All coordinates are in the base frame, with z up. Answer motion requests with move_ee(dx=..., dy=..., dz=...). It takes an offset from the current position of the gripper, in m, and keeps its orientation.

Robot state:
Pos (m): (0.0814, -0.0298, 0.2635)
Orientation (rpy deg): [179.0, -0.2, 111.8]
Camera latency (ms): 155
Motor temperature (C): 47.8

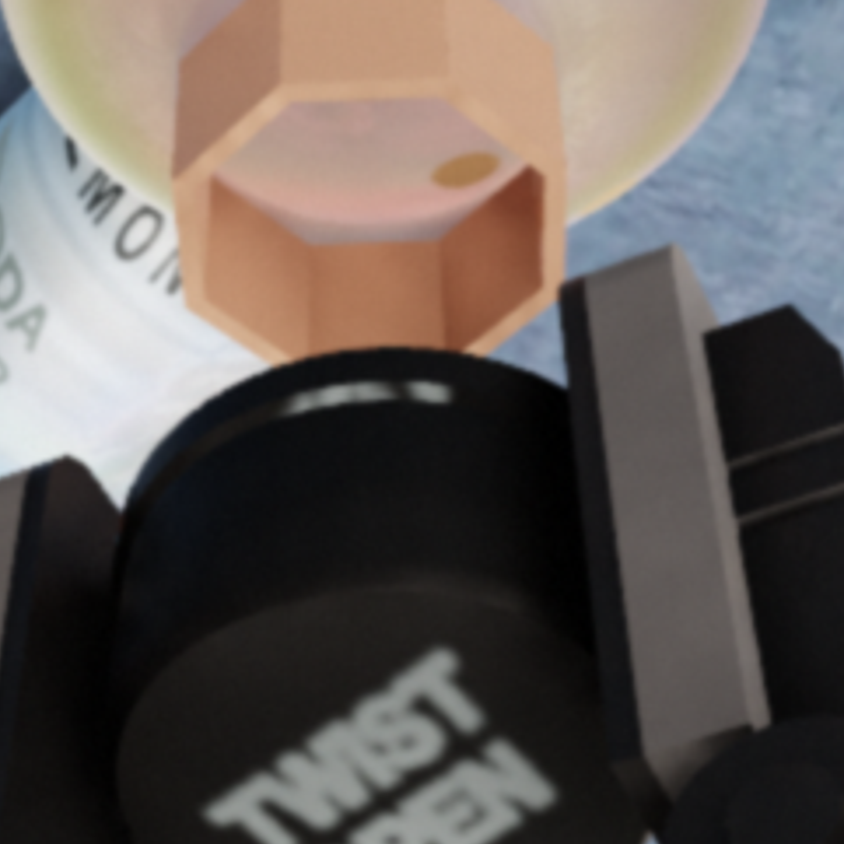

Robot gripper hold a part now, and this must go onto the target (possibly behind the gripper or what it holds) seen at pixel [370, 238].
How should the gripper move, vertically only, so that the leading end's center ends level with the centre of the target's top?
move_ee(dx=0.0000, dy=0.0000, dz=-0.0269)
